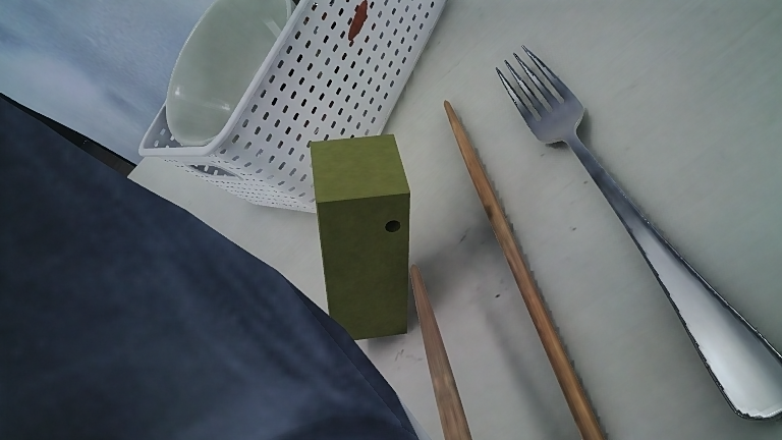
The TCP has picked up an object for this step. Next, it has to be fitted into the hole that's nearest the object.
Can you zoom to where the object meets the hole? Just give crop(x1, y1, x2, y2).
crop(330, 190, 480, 340)
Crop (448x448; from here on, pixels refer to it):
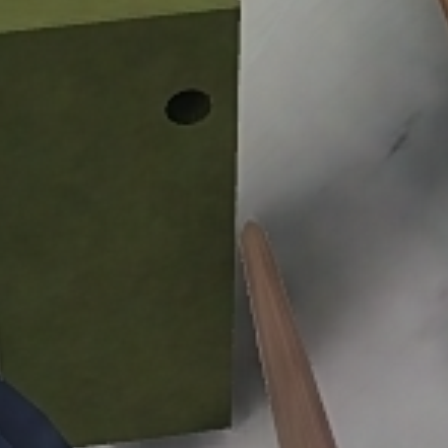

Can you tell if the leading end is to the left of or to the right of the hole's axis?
right

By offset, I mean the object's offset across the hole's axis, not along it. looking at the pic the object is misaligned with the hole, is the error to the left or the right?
to the right

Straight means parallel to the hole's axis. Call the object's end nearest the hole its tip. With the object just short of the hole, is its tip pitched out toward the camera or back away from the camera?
Back away from the camera

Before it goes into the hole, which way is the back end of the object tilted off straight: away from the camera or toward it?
The back end is tilted 12° toward the camera.

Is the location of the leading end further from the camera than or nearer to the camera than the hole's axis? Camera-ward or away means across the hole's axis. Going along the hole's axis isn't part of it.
further

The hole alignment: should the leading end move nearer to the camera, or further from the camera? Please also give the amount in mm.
nearer, 15.2 mm
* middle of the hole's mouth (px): (188, 107)
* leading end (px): (249, 224)
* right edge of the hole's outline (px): (211, 101)
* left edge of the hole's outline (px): (165, 113)
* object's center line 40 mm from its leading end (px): (302, 427)
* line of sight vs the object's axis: 35°
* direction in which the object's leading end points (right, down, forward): [-0.11, -0.50, 0.86]

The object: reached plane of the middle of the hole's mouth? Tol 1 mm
no
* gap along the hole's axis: 8.4 mm
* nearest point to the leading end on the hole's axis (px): (199, 152)
